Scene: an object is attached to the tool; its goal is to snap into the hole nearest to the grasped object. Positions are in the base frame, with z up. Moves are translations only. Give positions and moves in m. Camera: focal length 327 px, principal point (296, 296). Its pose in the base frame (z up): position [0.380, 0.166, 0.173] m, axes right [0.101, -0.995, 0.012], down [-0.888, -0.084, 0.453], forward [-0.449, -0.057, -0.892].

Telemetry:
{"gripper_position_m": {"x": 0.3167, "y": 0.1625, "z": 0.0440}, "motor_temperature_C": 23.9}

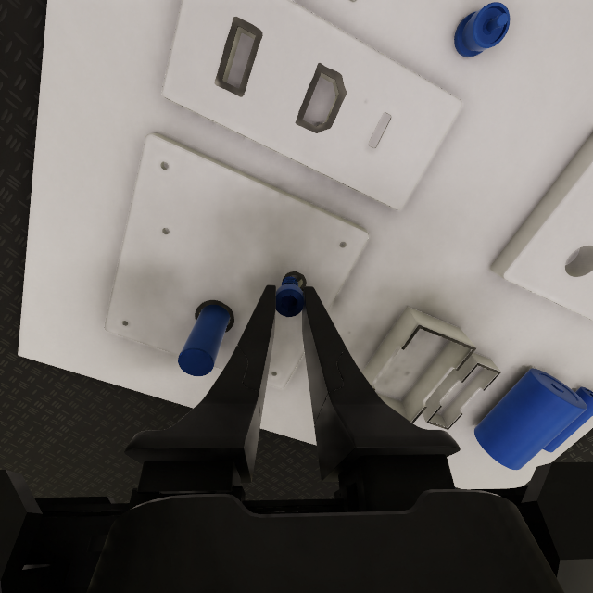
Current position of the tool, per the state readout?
{"x": 0.3167, "y": 0.1625, "z": 0.0440}

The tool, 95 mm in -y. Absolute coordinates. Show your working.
Now at {"x": 0.3167, "y": 0.1625, "z": 0.0440}
Move by {"x": 0.0000, "y": -0.0950, "z": 0.0000}
x: 0.3167 + 0.0000 = 0.3167
y: 0.1625 - 0.0950 = 0.0675
z: 0.0440 + 0.0000 = 0.0440
Answer: {"x": 0.3167, "y": 0.0675, "z": 0.0440}

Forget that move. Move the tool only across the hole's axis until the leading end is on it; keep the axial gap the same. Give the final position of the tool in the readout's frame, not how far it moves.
{"x": 0.3141, "y": 0.1599, "z": 0.0440}
